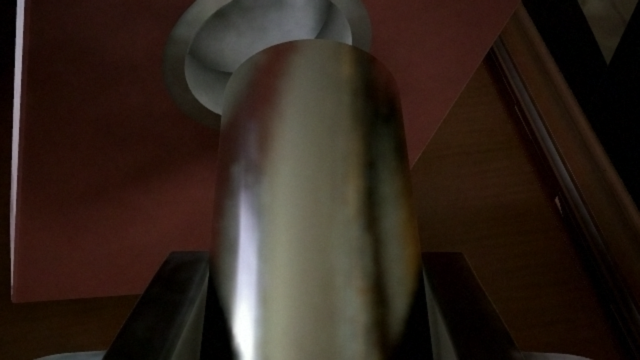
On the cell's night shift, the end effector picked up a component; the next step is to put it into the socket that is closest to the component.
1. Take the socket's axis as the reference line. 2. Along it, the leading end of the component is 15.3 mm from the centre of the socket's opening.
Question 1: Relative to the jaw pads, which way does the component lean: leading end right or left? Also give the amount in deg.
Left, 1°
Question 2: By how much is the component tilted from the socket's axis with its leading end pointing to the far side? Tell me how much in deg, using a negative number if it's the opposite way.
4
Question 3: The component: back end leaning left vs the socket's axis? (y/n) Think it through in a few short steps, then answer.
Leading end at [312, 107]
30 mm back along its center line: [314, 250]
If it were straight, that would be at [366, 245]
The difference has a component of 49.5 px left
At about 6.57 px/mm, that's 49.5 / 6.57 = 7.5 mm
Its back end leans asin(7.5 / 30) = 14° that way, so its leading end points right
Answer: Yes
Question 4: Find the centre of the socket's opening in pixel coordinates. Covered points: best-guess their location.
[270, 60]
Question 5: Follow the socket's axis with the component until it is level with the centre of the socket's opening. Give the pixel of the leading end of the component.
[290, 51]
